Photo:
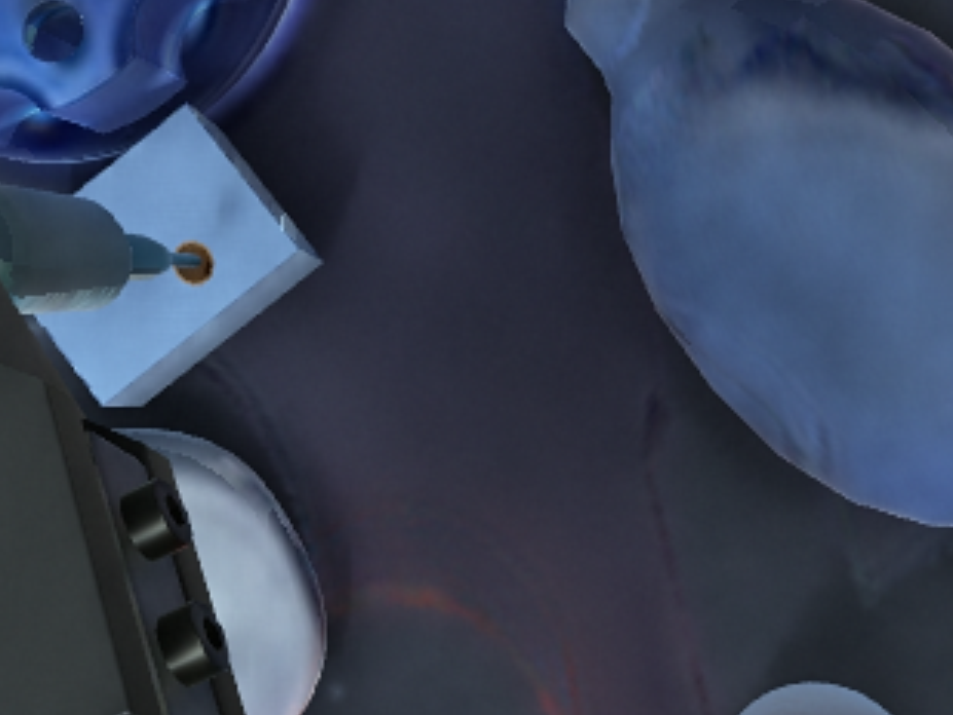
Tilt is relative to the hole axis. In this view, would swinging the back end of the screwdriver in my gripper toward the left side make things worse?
Yes
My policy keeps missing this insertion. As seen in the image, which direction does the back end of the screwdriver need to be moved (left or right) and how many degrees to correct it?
Right, 5 degrees
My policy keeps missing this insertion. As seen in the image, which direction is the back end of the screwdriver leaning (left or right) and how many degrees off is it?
Left, 5 degrees
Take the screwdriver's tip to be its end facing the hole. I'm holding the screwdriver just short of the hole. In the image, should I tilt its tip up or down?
Down
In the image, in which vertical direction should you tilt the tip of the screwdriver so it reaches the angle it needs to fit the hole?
Down
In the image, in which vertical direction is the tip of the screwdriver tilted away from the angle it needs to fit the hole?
Up
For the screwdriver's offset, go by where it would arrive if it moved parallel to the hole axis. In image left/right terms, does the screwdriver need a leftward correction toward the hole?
Yes
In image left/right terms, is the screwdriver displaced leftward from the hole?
No
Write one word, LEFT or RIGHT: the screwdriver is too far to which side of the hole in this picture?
RIGHT
